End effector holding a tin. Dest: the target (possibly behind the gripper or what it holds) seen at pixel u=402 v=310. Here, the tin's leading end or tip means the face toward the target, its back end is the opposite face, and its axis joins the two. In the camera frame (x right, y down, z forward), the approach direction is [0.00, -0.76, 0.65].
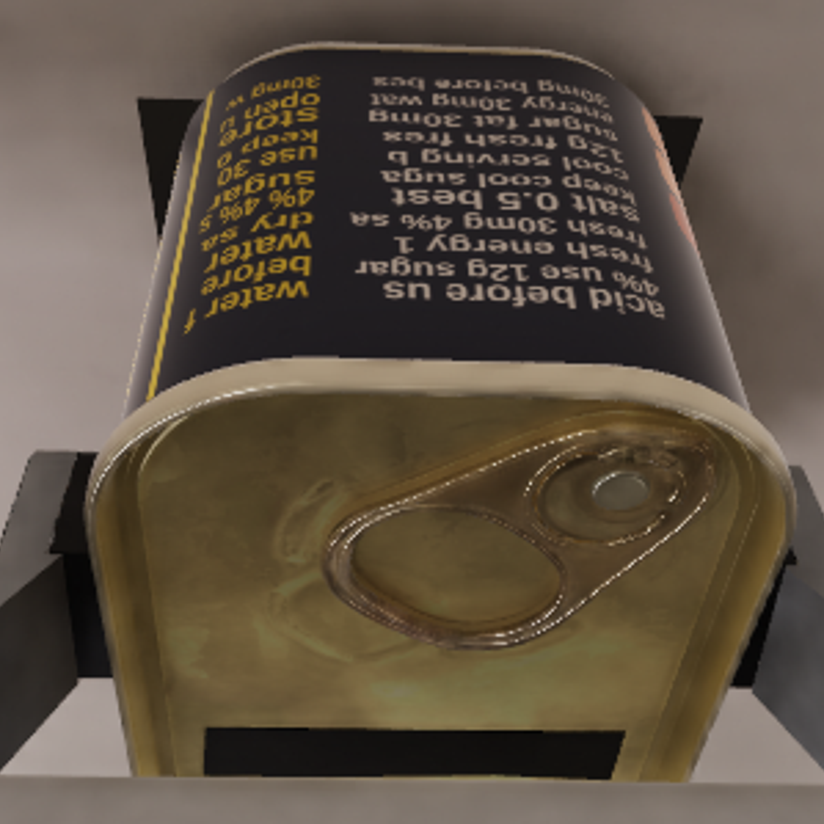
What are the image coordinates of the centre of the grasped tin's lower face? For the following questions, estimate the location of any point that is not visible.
(405, 358)

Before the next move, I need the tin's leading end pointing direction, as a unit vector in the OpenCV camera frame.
[0.00, -0.66, 0.75]

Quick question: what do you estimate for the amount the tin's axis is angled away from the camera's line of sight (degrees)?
46.3

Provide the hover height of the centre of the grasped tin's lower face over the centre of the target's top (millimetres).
7

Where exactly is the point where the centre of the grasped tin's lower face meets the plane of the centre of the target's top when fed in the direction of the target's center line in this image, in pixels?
(405, 313)

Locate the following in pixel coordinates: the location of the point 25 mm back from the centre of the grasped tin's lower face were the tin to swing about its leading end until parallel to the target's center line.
(408, 539)

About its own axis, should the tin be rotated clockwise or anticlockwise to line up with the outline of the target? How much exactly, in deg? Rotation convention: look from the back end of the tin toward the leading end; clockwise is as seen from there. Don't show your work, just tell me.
0.3° clockwise

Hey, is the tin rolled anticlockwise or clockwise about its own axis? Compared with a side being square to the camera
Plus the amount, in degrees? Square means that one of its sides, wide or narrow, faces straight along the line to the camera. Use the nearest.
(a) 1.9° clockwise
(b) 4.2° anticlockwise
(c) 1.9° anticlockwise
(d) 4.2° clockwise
d

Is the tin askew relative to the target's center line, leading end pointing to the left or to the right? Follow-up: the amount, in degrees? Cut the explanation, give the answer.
0.6° left

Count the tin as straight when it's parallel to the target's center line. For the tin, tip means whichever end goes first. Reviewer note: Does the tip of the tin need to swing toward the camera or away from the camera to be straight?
The tip needs to swing 7.8° toward the camera.

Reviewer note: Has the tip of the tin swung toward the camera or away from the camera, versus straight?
The tip has swung 7.8° away from the camera.

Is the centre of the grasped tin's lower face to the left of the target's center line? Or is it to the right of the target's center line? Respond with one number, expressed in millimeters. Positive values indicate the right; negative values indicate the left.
0

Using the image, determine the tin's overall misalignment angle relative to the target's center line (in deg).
7.8
